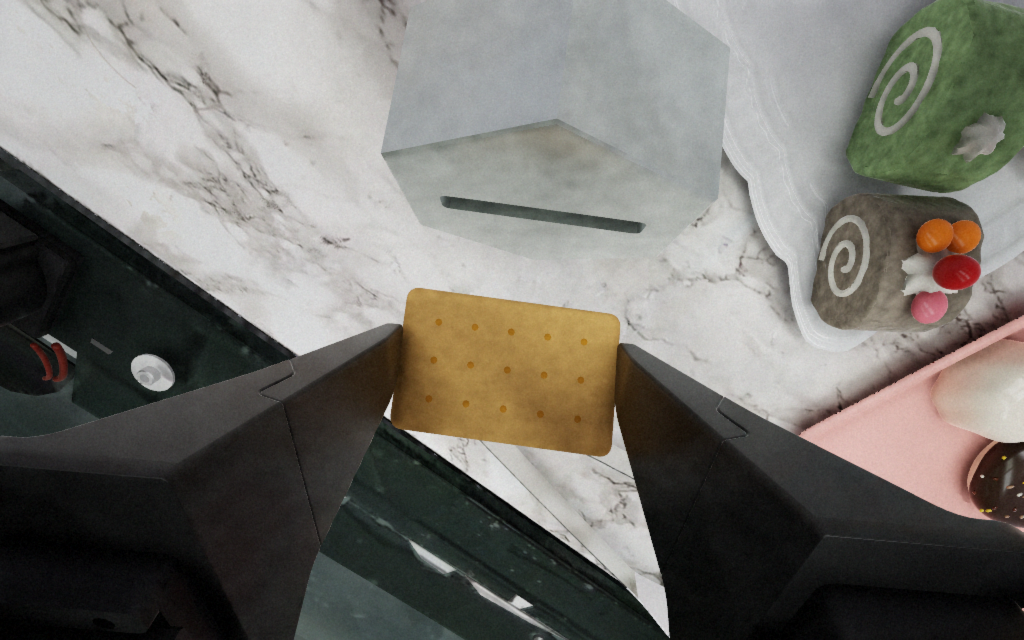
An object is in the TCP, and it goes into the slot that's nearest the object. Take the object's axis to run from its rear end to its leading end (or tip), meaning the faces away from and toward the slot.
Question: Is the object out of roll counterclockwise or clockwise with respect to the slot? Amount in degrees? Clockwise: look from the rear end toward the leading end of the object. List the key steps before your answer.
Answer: Across its leading end, its midline runs from x=411, y=288 to x=617, y=315
Matched to the slot, that would run from x=412, y=288 to x=618, y=315
So it's rolled about 1° clockwise
Final answer: Clockwise, 1°

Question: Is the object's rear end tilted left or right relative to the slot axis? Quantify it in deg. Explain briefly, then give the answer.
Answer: Leading end at x=514, y=301
30 mm back along its center line: x=499, y=412
If it were straight, that would be at x=498, y=412
The difference has a component of 1.0 px right
At about 3.79 px/mm, that's 1.0 / 3.79 = 0.3 mm
Its rear end leans asin(0.3 / 30) = 1° that way, so its leading end points left
Final answer: Right, 1°

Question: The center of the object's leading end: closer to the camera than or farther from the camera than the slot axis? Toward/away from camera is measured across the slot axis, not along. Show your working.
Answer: Leading end at x=514, y=301, slot at x=541, y=215
Gap along the axis ≈ 27.4 mm
Pushed straight in, it lands at x=528, y=207
Its miss has a component of 5.7 px closer to the camera
Scale that way ≈ 1.36 px/mm
Offset = 5.7 / 1.36 = 4.2 mm
Final answer: Closer

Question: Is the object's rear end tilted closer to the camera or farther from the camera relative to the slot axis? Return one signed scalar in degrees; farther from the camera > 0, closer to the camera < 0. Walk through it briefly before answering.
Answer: If it were straight, the object would be seen about 79° from end-on
It's seen about 80° from end-on
Its rear end leans 80 - 79 = 1° farther from the camera, so its leading end points closer to the camera
Final answer: +1

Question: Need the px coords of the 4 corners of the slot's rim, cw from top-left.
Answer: x=438, y=194, x=648, y=223, x=639, y=234, x=443, y=207

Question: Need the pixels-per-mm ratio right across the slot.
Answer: 3.4

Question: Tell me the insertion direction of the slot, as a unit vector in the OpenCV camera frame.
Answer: [0.14, -0.98, 0.15]
